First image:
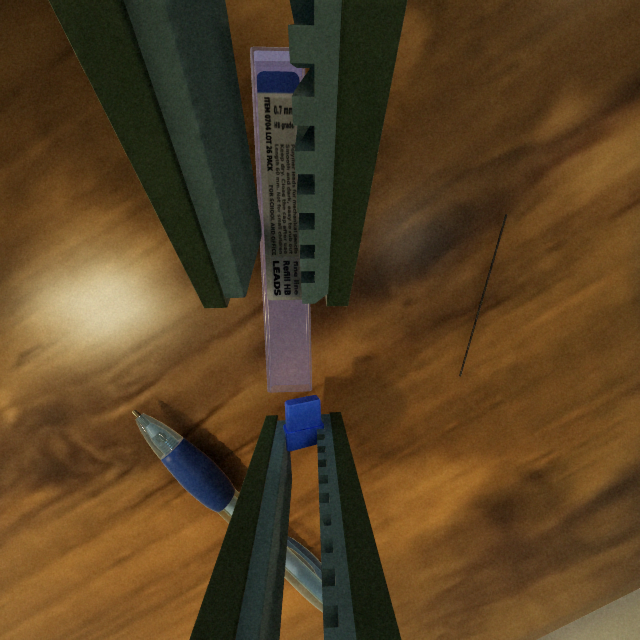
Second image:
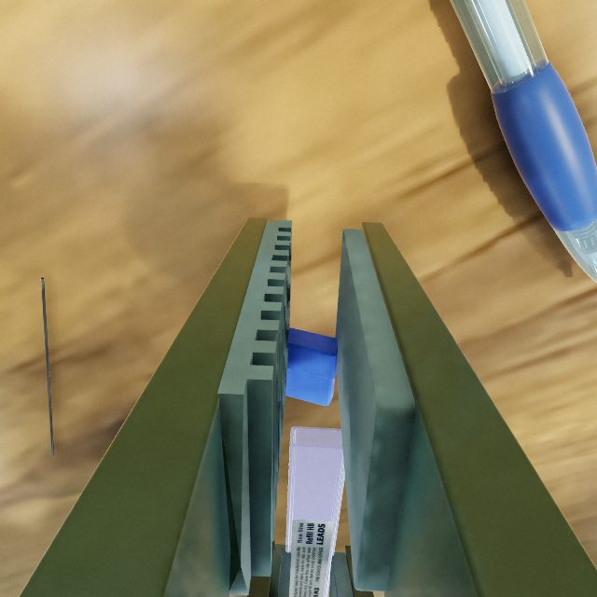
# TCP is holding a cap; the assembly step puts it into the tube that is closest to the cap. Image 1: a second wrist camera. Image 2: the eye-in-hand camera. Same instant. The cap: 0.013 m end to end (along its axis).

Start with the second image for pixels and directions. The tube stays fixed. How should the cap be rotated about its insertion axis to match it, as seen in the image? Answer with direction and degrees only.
counterclockwise 17 degrees

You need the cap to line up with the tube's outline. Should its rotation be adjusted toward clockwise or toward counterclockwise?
It should be adjusted toward counterclockwise.
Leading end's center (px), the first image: x=302, y=399
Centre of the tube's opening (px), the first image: x=290, y=387
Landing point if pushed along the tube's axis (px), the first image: x=301, y=379
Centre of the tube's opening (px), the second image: x=319, y=437

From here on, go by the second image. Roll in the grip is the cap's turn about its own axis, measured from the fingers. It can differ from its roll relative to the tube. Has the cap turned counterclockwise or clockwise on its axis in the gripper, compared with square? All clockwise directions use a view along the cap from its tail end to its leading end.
Clockwise

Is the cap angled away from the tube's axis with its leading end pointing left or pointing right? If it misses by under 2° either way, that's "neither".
neither

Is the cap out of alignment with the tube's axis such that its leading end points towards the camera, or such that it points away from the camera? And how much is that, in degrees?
0°
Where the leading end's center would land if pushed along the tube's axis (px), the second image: x=305, y=417
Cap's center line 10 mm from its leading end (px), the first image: x=304, y=433

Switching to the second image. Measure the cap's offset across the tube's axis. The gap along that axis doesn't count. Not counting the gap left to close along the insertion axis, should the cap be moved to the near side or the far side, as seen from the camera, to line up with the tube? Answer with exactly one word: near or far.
near

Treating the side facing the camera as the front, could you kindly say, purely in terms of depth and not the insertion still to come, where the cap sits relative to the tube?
Behind it
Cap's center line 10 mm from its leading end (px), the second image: x=308, y=352
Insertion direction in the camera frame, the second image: [-0.03, 0.84, 0.54]

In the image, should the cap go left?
No

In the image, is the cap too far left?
Yes
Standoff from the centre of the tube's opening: 5.7 mm
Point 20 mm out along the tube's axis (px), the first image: x=293, y=460
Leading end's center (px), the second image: x=306, y=395
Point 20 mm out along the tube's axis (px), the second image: x=326, y=351

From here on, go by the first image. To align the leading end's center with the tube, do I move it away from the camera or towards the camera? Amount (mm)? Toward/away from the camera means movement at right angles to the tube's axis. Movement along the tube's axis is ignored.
4.5 mm towards

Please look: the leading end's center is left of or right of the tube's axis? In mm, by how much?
3.0 mm right

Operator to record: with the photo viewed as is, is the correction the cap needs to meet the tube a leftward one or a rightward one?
Leftward
